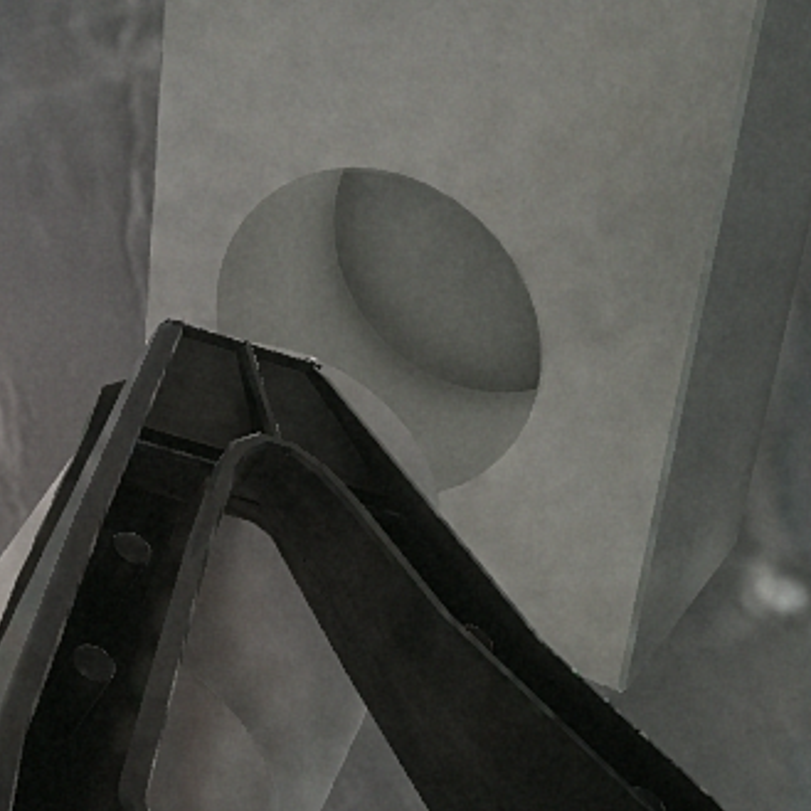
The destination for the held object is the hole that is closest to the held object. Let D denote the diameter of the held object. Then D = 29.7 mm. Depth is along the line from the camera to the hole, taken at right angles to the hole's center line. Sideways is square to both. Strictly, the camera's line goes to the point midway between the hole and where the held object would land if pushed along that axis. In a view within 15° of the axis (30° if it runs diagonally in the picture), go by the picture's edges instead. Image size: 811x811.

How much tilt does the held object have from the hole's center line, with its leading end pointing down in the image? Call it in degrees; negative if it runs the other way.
-11
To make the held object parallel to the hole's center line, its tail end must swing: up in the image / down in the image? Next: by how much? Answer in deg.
Up, 11 deg
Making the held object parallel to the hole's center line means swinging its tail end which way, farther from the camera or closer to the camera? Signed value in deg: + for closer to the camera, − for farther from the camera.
-2
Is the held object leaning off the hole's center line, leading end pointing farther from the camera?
Yes
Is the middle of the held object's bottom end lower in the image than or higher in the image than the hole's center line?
Lower
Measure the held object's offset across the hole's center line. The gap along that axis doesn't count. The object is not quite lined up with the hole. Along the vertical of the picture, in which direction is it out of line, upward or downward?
Downward
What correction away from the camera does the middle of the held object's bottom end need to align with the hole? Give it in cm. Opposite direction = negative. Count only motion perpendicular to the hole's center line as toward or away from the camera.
0.01
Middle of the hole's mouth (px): [371, 336]
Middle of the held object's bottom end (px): [269, 487]
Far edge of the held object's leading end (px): [168, 575]
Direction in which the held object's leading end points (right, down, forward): [0.43, -0.56, 0.71]
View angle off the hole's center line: 34 deg
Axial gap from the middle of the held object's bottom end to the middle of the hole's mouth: 2.61 cm
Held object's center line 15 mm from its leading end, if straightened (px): [181, 566]
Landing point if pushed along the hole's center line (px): [401, 369]
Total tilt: 11 deg
